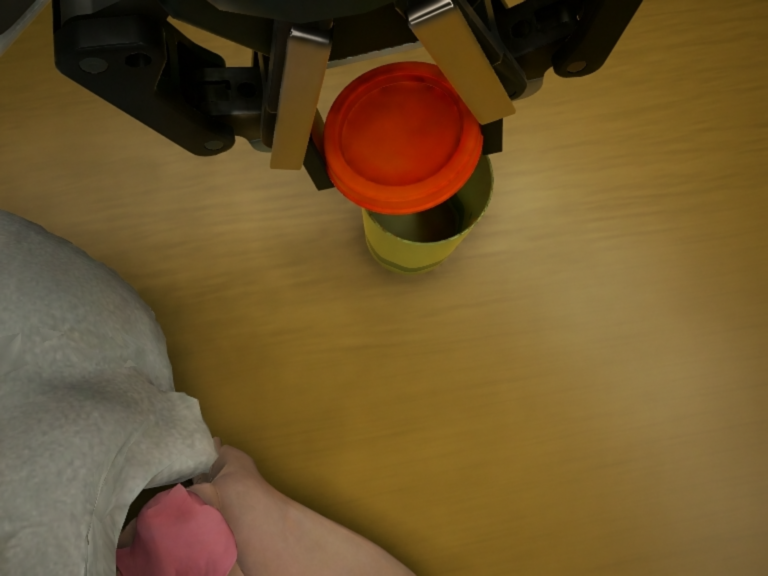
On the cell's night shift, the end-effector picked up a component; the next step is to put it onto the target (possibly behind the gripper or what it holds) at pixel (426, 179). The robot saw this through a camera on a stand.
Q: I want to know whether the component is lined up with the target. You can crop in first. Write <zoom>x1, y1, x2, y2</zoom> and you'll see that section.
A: <zoom>280, 0, 600, 320</zoom>
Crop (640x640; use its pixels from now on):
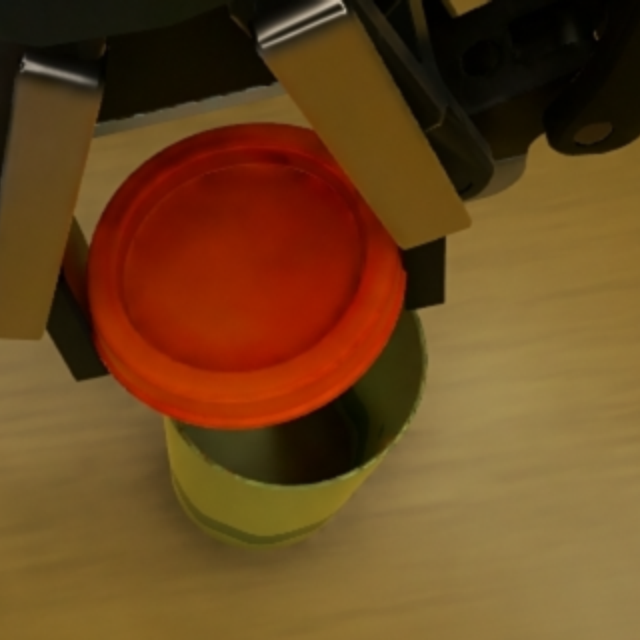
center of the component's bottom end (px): (246, 280)
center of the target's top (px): (293, 359)
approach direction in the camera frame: [0.01, 0.29, 0.96]
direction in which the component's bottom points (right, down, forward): [0.14, 0.35, 0.93]
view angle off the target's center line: 25°
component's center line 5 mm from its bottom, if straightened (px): (247, 265)
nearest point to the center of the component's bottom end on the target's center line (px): (296, 328)
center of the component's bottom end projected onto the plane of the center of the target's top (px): (246, 312)
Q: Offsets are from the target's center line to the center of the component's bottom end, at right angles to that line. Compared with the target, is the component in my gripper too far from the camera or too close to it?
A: It's too far from the camera.
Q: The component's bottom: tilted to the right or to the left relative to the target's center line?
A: right
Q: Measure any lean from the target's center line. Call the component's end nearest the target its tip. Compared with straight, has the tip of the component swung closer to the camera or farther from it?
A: closer
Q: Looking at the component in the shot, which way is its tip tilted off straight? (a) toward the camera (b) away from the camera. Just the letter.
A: a
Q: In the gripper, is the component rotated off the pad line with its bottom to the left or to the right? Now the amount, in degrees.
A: 1° left
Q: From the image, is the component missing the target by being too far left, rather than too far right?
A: Yes
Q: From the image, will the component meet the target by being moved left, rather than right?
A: No
